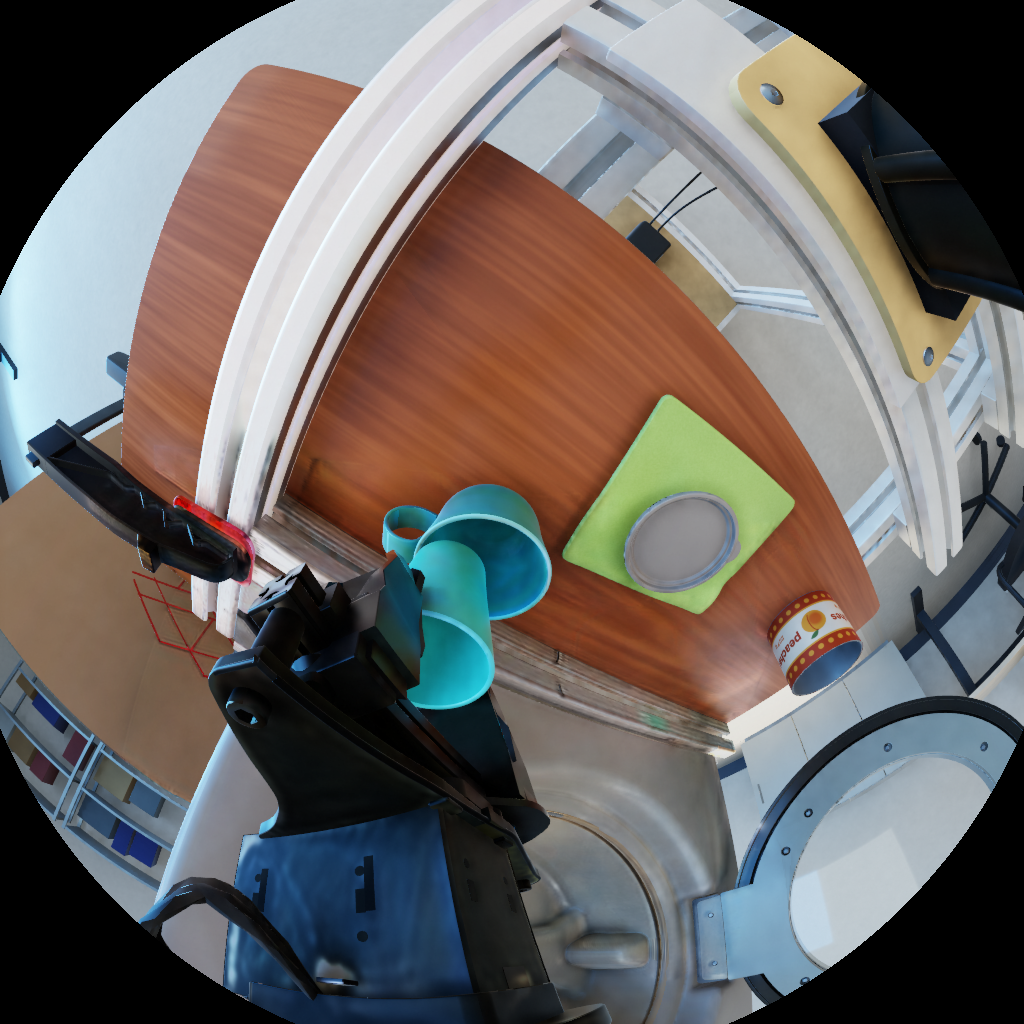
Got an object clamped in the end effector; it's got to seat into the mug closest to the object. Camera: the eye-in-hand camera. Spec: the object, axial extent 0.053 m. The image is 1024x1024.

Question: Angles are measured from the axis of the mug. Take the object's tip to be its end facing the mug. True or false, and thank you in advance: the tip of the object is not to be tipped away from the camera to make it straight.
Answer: True
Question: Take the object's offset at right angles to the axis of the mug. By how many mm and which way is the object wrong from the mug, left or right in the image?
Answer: 13.3 mm left
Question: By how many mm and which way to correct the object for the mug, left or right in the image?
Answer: 13.3 mm right
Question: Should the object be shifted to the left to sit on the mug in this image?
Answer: No
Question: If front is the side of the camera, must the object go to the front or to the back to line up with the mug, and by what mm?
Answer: To the back, 1.1 mm.
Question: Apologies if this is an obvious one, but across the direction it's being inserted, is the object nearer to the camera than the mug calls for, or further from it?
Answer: nearer
